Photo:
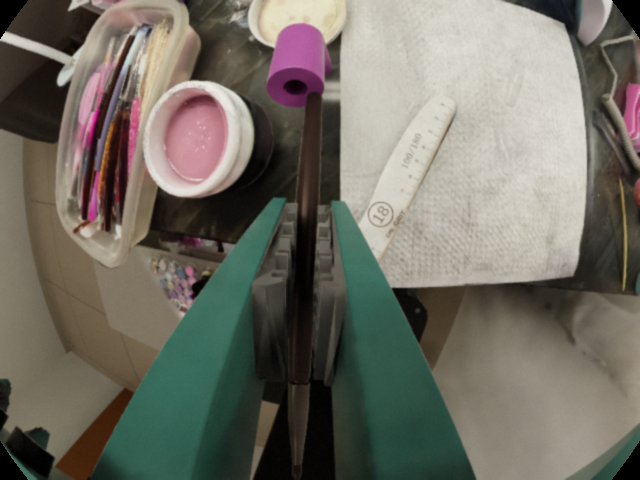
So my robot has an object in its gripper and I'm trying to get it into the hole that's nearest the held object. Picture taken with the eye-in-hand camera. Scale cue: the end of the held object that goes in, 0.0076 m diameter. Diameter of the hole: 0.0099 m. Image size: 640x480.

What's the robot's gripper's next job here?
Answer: Tilt the object's back end 6° nearer to the camera, pivoting on its leading end. Move the object 8.0 mm to the left and 2.8 mm nearer to the camera. Then push it straight in.
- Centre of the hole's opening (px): [295, 88]
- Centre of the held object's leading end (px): [314, 94]
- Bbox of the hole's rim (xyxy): [282, 79, 307, 97]
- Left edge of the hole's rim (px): [282, 88]
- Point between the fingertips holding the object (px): [307, 238]
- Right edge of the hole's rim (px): [307, 89]
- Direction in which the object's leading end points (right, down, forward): [0.05, -0.99, 0.15]
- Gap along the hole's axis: 0.2 mm
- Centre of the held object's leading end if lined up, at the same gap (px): [295, 89]
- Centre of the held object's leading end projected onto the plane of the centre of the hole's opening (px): [314, 94]
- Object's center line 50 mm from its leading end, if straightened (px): [311, 206]
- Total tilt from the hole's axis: 6°
